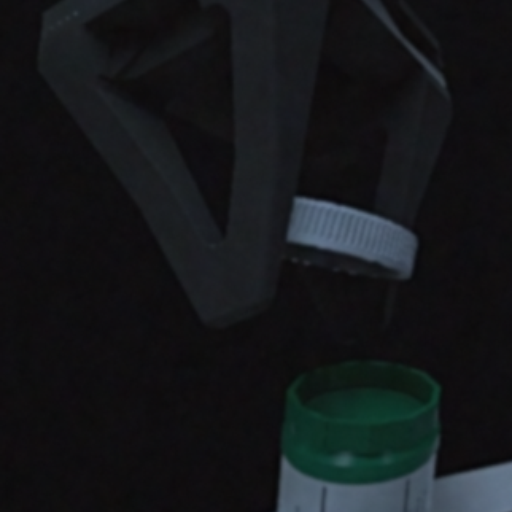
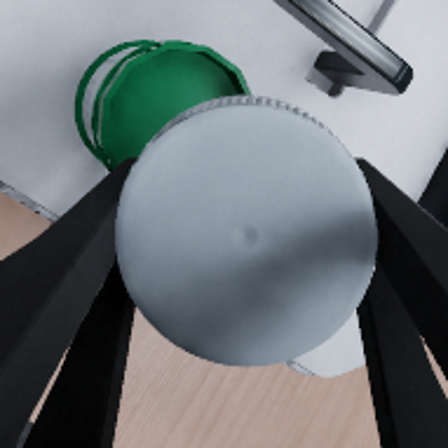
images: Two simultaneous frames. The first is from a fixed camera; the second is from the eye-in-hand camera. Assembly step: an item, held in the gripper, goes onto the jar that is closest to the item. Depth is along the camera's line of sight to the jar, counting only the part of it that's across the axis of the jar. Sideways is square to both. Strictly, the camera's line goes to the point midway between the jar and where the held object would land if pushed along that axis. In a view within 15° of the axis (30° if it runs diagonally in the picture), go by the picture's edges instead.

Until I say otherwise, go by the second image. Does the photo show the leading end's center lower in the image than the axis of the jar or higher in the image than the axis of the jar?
Lower

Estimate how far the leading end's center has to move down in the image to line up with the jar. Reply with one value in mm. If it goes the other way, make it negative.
-8.8

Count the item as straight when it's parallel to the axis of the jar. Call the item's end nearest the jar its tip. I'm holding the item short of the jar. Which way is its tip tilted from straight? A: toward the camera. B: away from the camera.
B

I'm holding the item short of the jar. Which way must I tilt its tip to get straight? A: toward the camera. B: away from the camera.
A

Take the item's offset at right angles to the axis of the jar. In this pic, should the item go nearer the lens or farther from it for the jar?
Nearer

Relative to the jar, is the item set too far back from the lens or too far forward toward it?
Too far back from the lens, 9.8 mm.

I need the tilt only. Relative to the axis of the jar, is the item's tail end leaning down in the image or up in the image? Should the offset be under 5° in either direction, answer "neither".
Down

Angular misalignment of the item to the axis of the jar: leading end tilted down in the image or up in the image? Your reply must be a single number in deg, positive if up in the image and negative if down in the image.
+14
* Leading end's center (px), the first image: (324, 258)
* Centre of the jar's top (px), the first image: (366, 388)
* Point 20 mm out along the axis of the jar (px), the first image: (374, 306)
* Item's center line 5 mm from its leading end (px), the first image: (330, 238)
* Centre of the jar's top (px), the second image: (182, 123)
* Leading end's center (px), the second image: (245, 216)
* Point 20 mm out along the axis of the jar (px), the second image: (208, 134)
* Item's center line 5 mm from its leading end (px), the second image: (245, 227)
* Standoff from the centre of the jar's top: 29.7 mm
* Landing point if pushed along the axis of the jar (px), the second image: (198, 181)
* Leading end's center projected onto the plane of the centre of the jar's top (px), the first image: (314, 380)

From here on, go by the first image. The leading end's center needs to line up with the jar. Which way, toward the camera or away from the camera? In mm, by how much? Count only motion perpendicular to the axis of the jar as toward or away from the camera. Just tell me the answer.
5.0 mm toward

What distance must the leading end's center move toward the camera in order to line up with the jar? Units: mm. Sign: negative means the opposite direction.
+5.0
